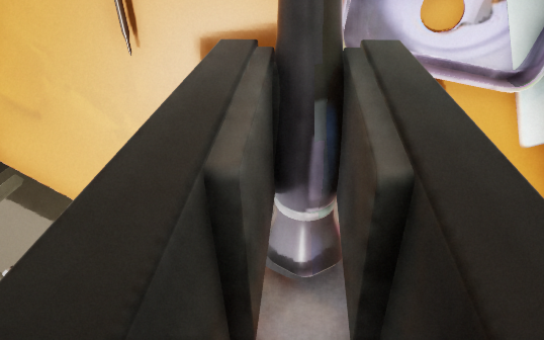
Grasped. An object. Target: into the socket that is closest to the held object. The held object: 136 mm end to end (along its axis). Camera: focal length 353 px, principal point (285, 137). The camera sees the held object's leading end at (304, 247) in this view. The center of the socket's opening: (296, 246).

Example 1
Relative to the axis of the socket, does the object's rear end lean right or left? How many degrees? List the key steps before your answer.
Leading end at (304, 247)
50 mm back along its center line: (309, 27)
If it were straight, that would be at (310, 22)
The difference has a component of 1.3 px left
At about 6.27 px/mm, that's 1.3 / 6.27 = 0.2 mm
Its rear end leans asin(0.2 / 50) = 0° that way
Answer: 0 deg
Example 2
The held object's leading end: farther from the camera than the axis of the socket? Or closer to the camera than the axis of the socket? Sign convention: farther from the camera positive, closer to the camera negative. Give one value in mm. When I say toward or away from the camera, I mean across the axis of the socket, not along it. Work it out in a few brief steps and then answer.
Leading end at (304, 247), socket at (296, 246)
Gap along the axis ≈ 5.4 mm
Pushed straight in, it lands at (303, 264)
Its miss has a component of 17.4 px closer to the camera
Scale that way ≈ 3.12 px/mm
Offset = 17.4 / 3.12 = 5.6 mm
Answer: -5.6
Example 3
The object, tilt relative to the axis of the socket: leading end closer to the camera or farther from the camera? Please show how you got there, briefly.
Leading end at (304, 247)
50 mm back along its center line: (309, 27)
If it were straight, that would be at (310, 22)
The difference has a component of 4.1 px closer to the camera
At about 1.19 px/mm, that's 4.1 / 1.19 = 3.4 mm
Its rear end leans asin(3.4 / 50) = 4° that way, so its leading end points farther from the camera
Answer: Farther
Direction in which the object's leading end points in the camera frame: [0.01, 0.85, 0.53]
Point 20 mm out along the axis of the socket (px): (297, 181)
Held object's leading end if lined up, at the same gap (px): (296, 230)
